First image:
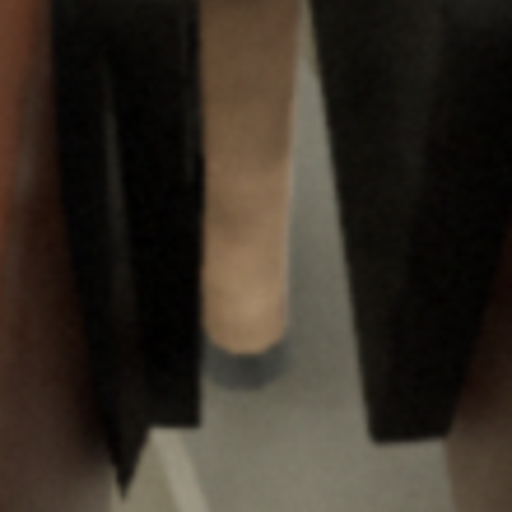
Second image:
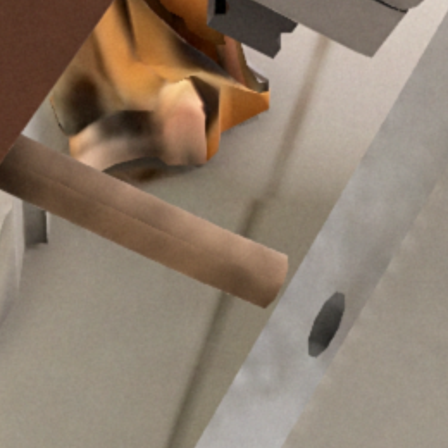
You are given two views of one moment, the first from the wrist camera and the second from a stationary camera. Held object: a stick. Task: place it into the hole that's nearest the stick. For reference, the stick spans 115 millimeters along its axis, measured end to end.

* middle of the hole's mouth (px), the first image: [245, 349]
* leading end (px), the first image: [245, 319]
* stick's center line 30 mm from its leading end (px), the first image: [245, 67]
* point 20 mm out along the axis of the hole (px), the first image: [242, 219]
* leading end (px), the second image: [274, 281]
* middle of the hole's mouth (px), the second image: [326, 324]
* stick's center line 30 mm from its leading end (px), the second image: [60, 187]
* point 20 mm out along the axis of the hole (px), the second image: [188, 261]
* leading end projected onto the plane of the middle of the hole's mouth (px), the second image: [336, 310]
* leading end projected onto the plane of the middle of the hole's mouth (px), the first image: [246, 372]
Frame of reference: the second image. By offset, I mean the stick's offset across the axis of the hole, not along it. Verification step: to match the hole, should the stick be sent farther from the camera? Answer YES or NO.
YES
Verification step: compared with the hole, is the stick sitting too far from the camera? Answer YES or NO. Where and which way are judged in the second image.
NO
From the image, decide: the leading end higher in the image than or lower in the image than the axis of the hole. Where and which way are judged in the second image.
higher
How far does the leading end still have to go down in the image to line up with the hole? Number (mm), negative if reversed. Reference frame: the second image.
2
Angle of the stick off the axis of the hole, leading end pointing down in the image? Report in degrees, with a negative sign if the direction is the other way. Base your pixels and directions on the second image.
-1
